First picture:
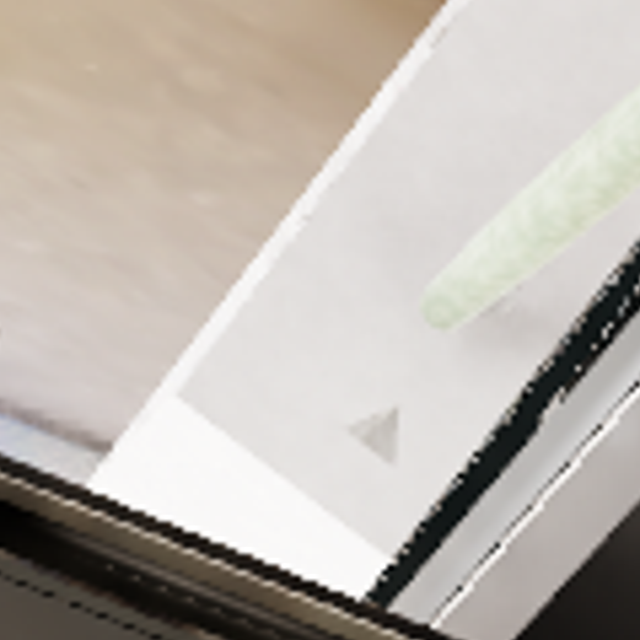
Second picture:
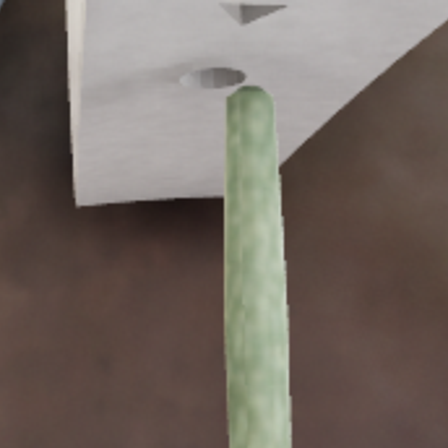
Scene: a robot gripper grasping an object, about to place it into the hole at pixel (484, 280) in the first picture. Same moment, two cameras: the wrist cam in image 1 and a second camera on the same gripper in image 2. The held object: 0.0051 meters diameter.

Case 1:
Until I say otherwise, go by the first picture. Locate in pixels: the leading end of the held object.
(440, 309)
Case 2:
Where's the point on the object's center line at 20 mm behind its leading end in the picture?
(531, 230)
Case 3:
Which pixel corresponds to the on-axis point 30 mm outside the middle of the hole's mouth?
(620, 151)
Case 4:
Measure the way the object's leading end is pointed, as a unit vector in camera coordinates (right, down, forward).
[-0.39, 0.44, 0.81]
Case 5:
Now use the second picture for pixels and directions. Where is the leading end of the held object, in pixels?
(249, 88)
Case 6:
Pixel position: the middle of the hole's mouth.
(213, 78)
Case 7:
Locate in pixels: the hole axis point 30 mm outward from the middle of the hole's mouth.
(230, 381)
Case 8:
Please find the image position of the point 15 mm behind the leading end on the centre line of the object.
(253, 247)
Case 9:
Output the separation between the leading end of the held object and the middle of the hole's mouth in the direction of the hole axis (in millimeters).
3.3
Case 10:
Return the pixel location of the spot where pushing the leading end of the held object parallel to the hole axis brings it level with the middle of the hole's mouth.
(247, 56)
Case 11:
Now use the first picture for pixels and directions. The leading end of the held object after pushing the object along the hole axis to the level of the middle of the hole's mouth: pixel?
(427, 322)
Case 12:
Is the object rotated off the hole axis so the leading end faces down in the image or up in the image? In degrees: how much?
1° up
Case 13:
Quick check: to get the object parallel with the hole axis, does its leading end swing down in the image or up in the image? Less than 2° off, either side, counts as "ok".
ok
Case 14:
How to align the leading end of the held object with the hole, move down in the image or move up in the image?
Up
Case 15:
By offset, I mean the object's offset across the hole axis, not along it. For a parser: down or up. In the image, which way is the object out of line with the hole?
down
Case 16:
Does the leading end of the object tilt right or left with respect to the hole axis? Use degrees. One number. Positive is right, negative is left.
-1
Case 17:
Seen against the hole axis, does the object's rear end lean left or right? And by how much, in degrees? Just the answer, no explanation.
1° right
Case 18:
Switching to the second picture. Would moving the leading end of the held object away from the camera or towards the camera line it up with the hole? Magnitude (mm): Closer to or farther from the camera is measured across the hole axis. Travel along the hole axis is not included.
5.3 mm away
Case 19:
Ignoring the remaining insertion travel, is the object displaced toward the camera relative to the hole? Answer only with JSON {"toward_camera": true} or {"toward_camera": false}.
{"toward_camera": true}
